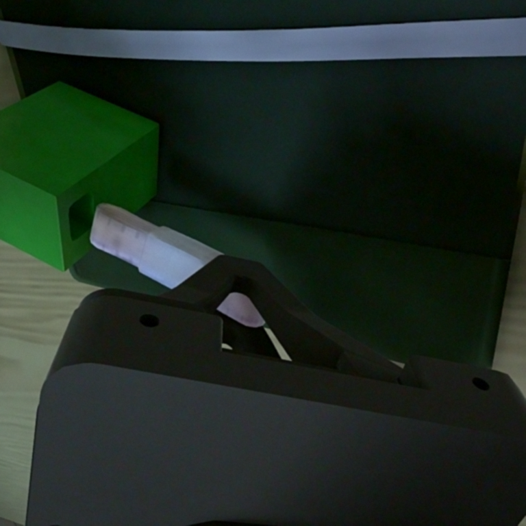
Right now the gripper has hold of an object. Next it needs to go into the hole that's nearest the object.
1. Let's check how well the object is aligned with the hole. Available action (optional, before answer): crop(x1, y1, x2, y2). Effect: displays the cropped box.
crop(60, 160, 260, 360)
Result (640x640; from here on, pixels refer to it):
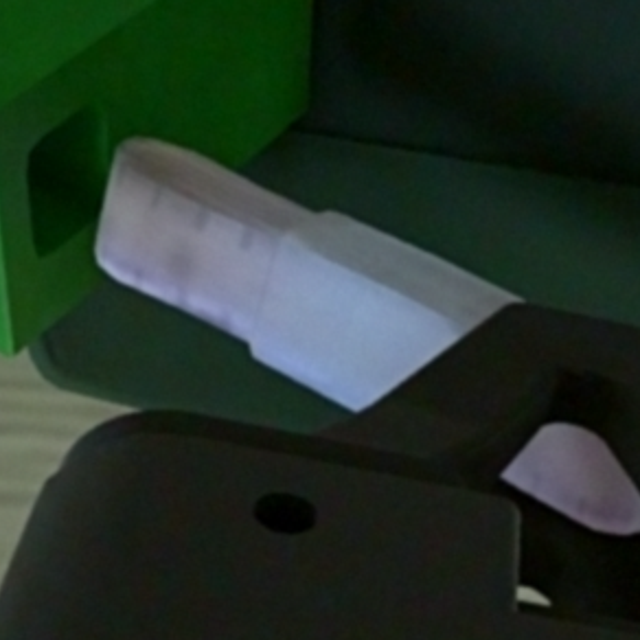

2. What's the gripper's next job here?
Swing the object's back end 2° toward the camera, pivoting on its leading end. Roll it 19° counterclockwise, as seen from its back end. Shift the object 1 mm down in the image. Then slide it straight in.

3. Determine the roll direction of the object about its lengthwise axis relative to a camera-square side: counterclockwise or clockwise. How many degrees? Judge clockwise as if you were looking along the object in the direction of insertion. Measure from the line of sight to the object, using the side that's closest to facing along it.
Counterclockwise, 29°

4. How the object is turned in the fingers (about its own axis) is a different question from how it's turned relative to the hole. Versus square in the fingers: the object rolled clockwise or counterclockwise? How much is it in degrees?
Clockwise, 5°
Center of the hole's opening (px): [69, 179]
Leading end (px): [116, 195]
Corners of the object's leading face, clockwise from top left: [106, 145], [149, 129], [125, 242], [82, 262]
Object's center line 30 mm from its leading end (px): [371, 320]
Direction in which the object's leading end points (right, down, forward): [-0.89, -0.42, 0.19]
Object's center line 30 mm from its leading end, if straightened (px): [367, 318]
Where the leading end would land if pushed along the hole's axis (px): [72, 174]
